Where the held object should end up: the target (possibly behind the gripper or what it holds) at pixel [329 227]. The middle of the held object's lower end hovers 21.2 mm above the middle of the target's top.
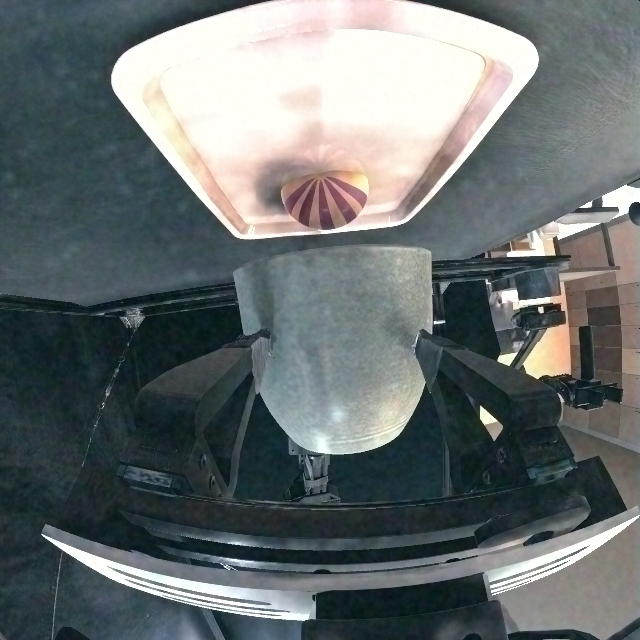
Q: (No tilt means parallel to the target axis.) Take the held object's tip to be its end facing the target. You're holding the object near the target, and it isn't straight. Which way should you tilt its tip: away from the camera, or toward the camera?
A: away
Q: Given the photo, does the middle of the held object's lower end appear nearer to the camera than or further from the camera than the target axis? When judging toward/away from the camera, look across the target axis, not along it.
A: further
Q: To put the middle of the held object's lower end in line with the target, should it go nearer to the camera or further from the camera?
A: nearer
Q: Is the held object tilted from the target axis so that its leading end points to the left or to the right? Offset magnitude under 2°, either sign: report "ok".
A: ok
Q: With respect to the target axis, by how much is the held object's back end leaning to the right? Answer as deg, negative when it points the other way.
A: -1
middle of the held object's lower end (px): [333, 261]
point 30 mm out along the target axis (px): [335, 273]
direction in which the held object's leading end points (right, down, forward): [-0.09, -0.99, -0.06]
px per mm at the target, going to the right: 1.6
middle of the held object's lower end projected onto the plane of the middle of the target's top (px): [329, 230]
